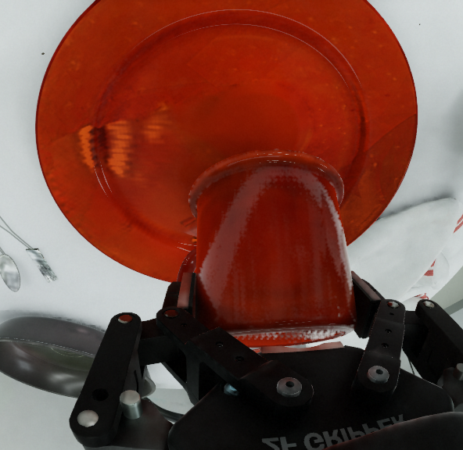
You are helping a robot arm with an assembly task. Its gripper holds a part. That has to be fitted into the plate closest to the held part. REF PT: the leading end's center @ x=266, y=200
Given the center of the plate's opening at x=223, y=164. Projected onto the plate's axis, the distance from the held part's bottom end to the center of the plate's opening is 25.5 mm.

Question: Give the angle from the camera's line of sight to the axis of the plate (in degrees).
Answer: 33
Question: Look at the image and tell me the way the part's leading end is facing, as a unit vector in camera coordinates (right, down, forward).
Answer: [0.01, -0.88, 0.48]
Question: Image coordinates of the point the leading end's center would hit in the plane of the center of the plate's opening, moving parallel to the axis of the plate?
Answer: x=259, y=176
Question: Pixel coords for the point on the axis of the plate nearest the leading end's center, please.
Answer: x=227, y=189
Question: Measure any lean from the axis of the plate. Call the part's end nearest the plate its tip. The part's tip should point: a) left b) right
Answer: a
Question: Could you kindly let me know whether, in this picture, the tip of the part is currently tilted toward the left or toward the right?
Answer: The tip is tilted toward the right.
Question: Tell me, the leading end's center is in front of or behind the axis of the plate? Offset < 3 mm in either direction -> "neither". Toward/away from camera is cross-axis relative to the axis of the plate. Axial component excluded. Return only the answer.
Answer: Behind
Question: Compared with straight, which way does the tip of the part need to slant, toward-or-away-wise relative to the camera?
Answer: Away from the camera
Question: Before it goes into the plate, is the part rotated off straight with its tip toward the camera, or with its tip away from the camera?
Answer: It's rotated with its tip toward the camera.
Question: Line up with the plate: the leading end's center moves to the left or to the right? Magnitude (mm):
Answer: 20.6 mm left
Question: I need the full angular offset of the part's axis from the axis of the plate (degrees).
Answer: 18
